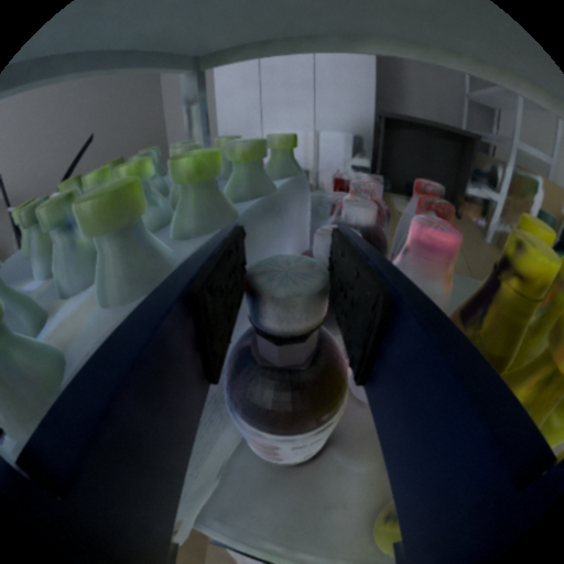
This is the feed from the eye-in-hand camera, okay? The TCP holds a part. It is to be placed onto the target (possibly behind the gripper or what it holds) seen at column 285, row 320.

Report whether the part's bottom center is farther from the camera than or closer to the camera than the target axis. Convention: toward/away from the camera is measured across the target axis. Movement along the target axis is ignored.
farther
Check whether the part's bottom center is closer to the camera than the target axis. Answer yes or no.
no
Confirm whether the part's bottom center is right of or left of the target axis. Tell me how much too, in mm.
right, 0.5 mm
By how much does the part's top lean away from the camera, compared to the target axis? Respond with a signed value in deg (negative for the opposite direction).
+5
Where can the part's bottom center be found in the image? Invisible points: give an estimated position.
(286, 309)
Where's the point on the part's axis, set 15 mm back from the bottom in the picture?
(287, 278)
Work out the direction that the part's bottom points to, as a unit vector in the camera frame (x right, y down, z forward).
[0.01, 0.83, 0.55]
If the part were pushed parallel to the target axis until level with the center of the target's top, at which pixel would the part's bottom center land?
(287, 313)
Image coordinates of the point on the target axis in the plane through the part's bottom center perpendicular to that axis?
(285, 316)
